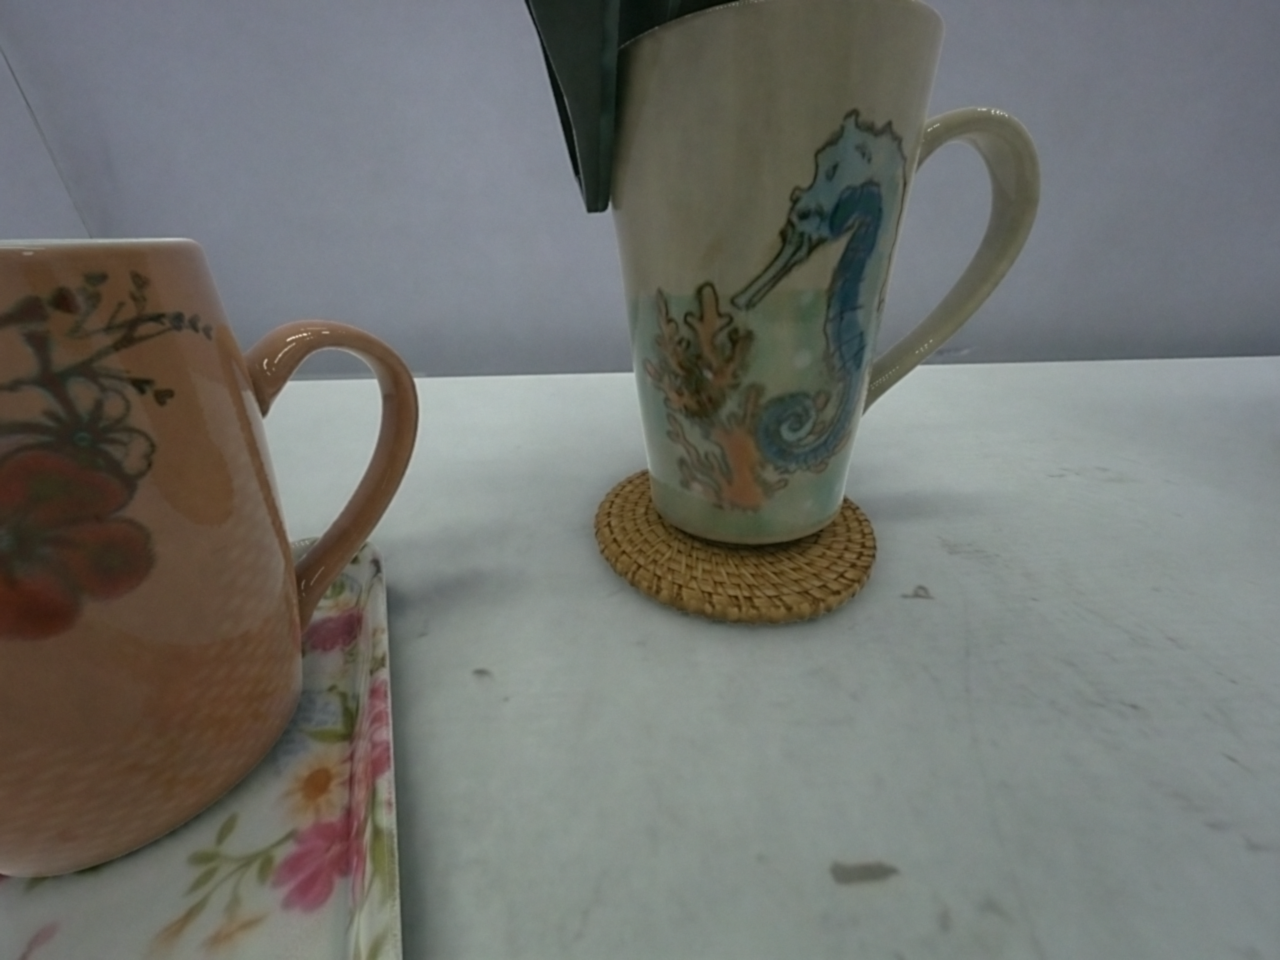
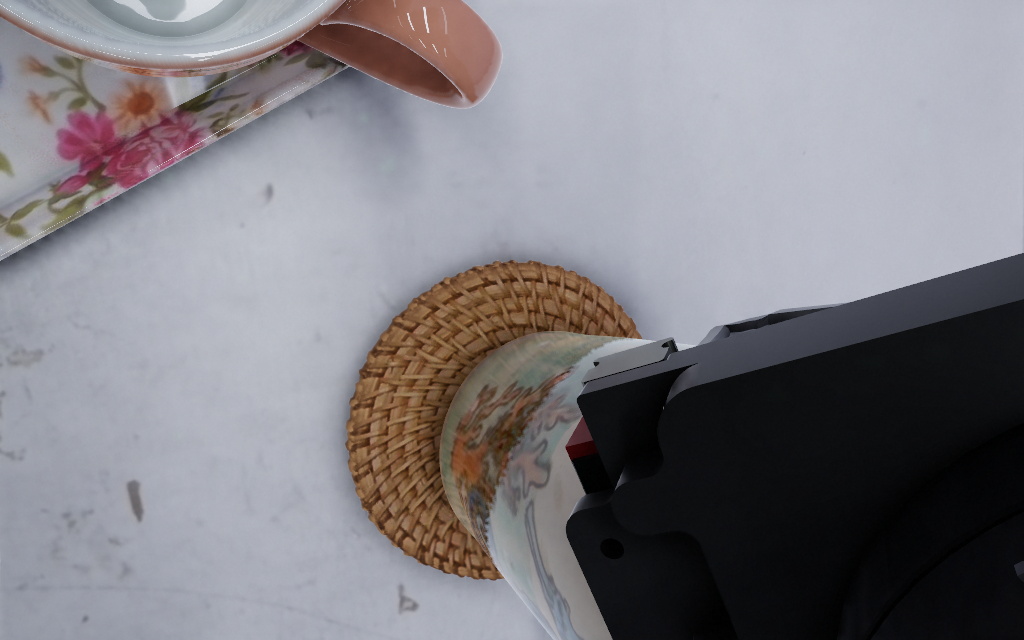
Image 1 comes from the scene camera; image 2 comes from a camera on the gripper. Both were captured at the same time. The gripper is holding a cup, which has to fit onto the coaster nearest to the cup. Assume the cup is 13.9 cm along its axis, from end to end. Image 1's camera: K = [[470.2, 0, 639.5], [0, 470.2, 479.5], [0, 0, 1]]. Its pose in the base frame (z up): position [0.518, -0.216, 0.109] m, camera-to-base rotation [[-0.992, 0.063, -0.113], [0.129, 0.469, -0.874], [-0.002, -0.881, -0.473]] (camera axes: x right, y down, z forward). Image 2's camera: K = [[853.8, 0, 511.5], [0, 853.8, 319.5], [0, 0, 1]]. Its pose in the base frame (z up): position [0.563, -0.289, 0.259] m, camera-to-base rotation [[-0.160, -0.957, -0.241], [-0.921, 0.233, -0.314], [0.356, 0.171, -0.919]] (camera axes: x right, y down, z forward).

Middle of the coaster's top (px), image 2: (515, 430)
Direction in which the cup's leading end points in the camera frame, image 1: [0.07, 0.90, 0.44]
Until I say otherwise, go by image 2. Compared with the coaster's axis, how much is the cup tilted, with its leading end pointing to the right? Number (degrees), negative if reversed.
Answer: -2
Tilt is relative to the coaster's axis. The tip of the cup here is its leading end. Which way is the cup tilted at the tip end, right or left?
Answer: Left
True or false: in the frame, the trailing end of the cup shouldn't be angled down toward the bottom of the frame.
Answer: False
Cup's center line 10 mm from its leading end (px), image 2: (560, 451)
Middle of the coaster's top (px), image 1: (733, 513)
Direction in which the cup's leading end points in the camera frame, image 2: [-0.39, -0.10, 0.91]
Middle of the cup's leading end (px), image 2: (547, 444)
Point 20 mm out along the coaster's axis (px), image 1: (738, 468)
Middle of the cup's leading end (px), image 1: (742, 494)
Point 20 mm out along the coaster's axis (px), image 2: (538, 449)
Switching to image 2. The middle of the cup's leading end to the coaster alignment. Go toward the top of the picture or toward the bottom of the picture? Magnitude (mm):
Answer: Up, 4.9 mm
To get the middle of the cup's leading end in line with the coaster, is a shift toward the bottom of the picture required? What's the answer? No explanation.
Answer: No
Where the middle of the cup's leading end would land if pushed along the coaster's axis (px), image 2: (543, 441)
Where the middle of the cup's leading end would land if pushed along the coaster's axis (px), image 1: (742, 500)
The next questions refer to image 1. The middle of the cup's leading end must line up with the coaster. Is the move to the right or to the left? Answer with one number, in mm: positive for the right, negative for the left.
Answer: -2.8
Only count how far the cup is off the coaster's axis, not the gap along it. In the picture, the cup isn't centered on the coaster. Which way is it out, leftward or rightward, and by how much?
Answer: Rightward, 2.8 mm
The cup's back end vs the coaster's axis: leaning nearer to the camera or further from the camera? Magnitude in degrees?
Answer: Further, 1°
